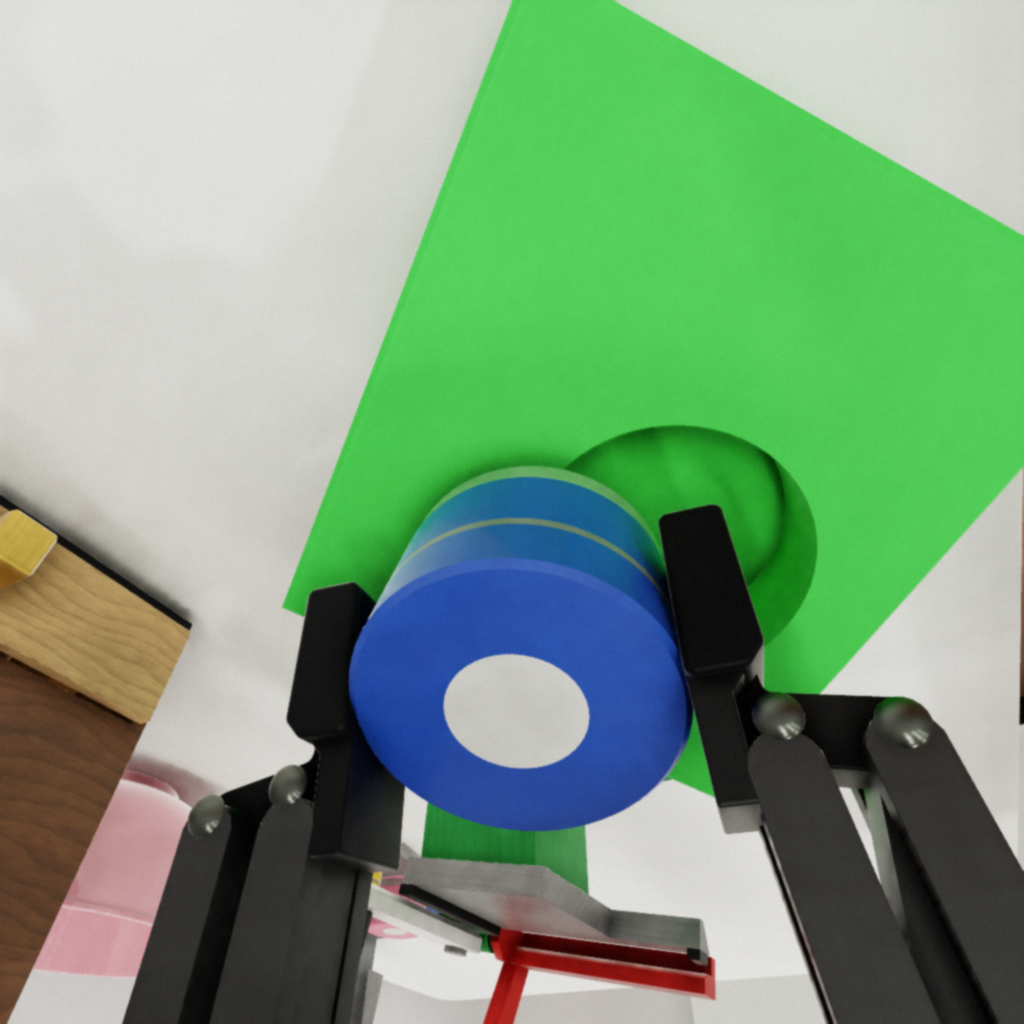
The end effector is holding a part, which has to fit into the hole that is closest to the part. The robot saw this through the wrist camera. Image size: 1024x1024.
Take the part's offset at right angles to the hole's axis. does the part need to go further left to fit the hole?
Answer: no

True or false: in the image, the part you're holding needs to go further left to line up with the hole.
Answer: False

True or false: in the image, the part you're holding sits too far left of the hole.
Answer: True
